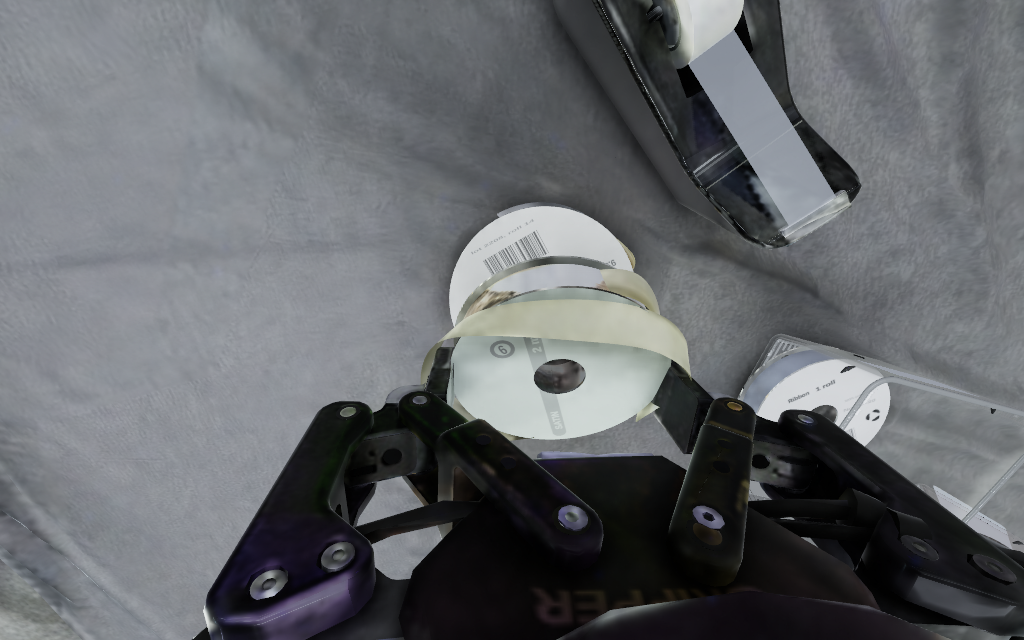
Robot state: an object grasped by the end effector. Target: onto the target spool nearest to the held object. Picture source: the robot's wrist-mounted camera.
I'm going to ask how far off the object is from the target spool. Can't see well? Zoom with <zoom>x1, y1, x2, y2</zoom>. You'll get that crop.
<zoom>330, 130, 700, 500</zoom>
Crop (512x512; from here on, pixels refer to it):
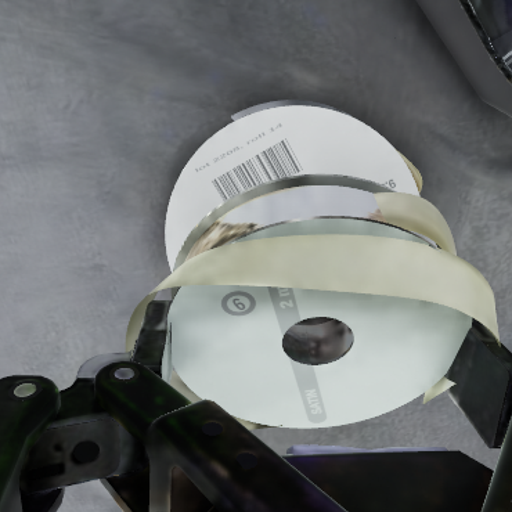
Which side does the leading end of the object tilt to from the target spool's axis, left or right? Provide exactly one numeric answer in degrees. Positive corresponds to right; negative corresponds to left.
7
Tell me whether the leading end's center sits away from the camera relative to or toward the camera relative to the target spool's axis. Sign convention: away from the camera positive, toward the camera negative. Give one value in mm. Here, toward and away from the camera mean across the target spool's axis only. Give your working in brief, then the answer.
Leading end at (309, 292), target spool at (295, 241)
Gap along the axis ≈ 45.9 mm
Pushed straight on, it lands at (292, 242)
Its miss has a component of 0.4 px away from the camera
Scale that way ≈ 2.46 px/mm
Offset = 0.4 / 2.46 = 0.2 mm
Answer: 0.2
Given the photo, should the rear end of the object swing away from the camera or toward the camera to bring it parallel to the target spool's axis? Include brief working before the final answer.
Leading end at (309, 292)
30 mm back along its center line: (322, 371)
If it were straight, that would be at (326, 342)
The difference has a component of 29.4 px away from the camera
At about 3.36 px/mm, that's 29.4 / 3.36 = 8.8 mm
Its rear end leans asin(8.8 / 30) = 17° that way, so its leading end points toward the camera
Answer: toward
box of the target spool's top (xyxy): [166, 105, 422, 353]
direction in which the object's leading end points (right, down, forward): [-0.03, -0.64, 0.77]
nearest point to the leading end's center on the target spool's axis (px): (312, 291)
